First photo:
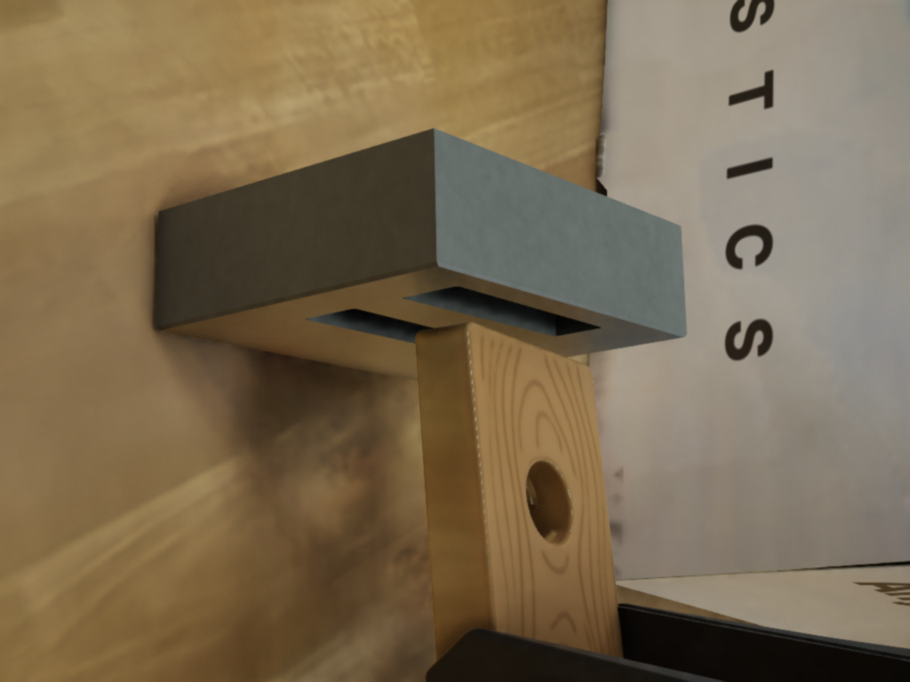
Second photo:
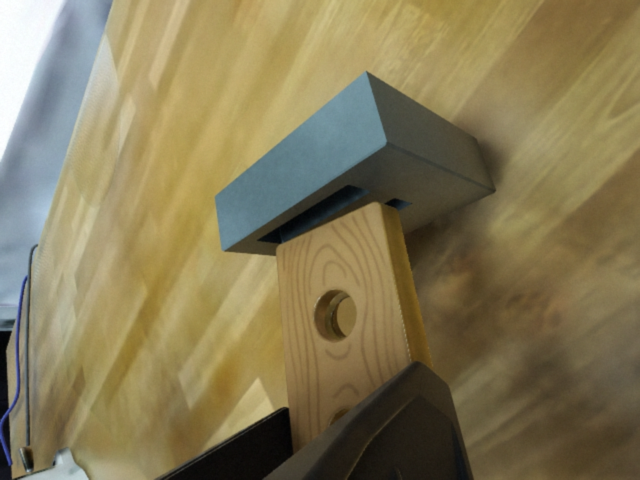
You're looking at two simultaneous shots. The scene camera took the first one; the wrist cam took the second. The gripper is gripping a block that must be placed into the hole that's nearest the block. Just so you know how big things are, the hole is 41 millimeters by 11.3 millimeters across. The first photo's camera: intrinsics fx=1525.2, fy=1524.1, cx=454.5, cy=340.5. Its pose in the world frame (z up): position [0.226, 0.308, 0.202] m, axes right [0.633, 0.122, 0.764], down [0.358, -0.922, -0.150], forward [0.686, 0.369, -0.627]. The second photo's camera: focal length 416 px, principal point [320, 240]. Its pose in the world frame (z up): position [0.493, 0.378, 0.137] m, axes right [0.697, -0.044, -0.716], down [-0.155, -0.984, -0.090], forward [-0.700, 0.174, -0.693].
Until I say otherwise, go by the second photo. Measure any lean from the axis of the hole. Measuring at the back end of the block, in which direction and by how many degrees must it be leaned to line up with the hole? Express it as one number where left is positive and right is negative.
-4°
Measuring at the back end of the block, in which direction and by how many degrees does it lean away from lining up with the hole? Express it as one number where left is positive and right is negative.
+4°
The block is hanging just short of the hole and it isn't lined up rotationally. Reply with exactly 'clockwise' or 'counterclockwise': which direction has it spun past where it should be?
clockwise
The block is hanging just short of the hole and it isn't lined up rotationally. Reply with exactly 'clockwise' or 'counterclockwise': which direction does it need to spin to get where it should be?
counterclockwise
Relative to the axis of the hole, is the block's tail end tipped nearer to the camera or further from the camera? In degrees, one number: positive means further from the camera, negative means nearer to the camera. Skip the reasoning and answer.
-3
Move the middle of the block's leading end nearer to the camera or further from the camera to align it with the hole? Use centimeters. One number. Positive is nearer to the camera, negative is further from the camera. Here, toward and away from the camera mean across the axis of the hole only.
0.0
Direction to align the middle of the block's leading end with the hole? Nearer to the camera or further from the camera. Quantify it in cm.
0.0 cm
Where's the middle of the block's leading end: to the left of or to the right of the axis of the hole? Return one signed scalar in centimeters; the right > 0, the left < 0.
+0.6
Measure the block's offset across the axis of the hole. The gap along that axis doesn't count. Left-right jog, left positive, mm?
6 mm
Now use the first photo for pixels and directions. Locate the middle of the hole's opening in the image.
[508, 313]
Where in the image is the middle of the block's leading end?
[509, 344]
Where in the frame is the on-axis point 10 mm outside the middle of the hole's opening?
[510, 372]
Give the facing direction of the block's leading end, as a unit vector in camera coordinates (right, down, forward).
[-0.07, -0.96, 0.27]
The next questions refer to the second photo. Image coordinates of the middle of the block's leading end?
[331, 225]
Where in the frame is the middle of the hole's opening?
[310, 218]
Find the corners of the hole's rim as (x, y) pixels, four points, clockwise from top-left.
[255, 240], [346, 184], [372, 191], [282, 243]
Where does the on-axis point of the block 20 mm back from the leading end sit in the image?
[340, 289]
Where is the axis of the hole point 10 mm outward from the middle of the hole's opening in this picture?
[316, 248]
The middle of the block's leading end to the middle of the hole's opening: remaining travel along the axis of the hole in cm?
0.4 cm
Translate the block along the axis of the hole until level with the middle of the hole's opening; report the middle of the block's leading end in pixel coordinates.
[328, 213]
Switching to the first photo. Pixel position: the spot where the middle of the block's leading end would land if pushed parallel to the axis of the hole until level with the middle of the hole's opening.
[508, 321]
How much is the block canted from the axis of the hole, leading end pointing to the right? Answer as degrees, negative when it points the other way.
-3
